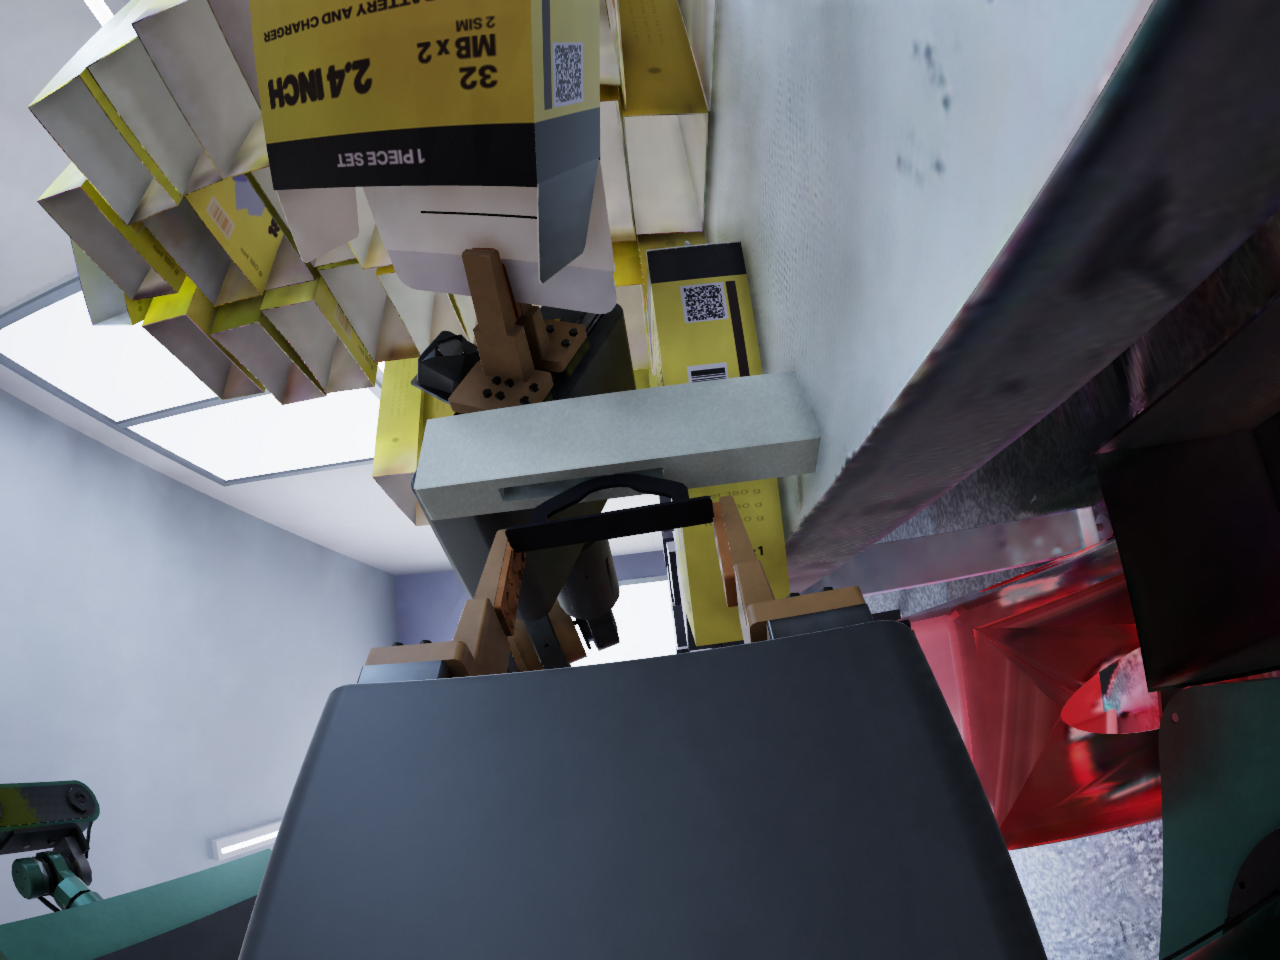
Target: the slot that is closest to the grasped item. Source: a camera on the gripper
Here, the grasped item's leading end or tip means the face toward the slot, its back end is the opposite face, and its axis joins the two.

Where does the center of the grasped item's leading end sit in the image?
x=608, y=476

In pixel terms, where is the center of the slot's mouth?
x=581, y=485

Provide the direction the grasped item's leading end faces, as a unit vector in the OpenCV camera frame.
[-0.04, -0.61, 0.79]

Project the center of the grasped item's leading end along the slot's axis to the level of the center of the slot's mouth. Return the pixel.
x=608, y=474

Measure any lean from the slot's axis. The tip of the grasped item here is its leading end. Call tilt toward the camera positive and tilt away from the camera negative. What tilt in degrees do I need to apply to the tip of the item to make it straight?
+12°

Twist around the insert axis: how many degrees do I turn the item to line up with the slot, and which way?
3°, clockwise

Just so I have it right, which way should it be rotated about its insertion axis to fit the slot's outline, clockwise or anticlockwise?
Clockwise

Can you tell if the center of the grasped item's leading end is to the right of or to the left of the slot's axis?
Right

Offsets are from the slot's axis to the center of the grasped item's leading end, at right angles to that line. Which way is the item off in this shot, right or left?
It's off to the right.

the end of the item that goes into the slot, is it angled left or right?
right

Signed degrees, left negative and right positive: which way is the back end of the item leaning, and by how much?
-2°

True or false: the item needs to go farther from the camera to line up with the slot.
True

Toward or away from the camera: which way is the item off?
Toward the camera
